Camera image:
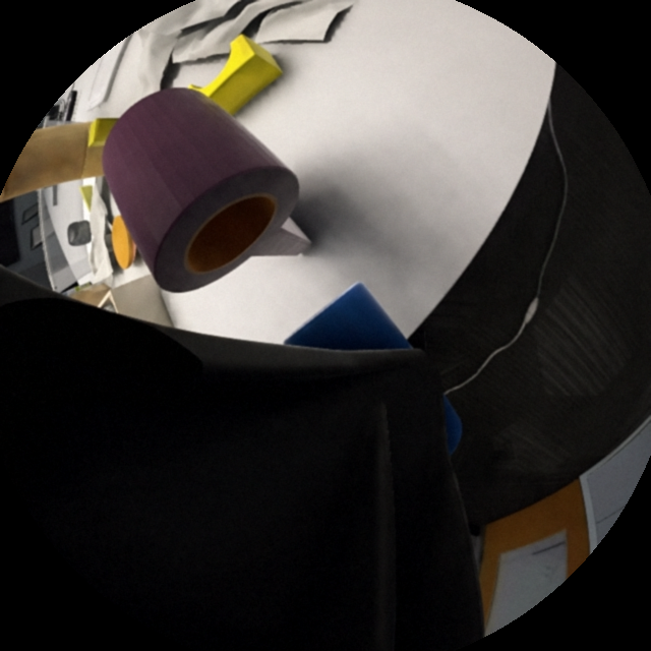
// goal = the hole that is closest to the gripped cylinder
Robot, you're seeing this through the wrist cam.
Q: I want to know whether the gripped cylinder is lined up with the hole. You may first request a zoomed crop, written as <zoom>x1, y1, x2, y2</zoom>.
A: <zoom>140, 150, 410, 420</zoom>
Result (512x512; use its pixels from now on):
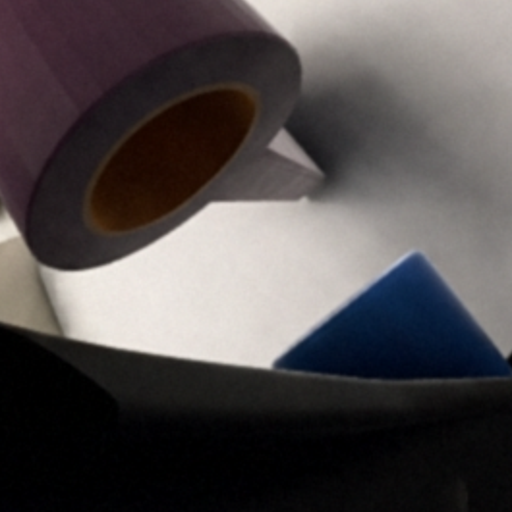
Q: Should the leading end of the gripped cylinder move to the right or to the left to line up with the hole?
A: left
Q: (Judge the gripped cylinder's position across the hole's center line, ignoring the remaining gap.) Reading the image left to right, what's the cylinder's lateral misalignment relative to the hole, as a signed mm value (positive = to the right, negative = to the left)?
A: +6 mm
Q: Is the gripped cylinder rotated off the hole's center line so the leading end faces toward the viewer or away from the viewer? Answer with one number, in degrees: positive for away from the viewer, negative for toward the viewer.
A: -1
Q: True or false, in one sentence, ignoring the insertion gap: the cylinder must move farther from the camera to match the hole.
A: False, it must not move farther from the camera.
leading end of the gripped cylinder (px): [340, 305]
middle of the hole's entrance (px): [175, 166]
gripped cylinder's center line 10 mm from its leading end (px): [381, 354]
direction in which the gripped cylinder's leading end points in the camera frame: [-0.63, -0.77, -0.09]
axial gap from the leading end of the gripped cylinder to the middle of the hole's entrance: 3.3 cm
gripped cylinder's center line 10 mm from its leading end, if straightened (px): [381, 354]
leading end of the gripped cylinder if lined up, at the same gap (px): [308, 331]
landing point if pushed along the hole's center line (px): [212, 148]
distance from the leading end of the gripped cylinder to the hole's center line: 0.7 cm
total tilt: 1°
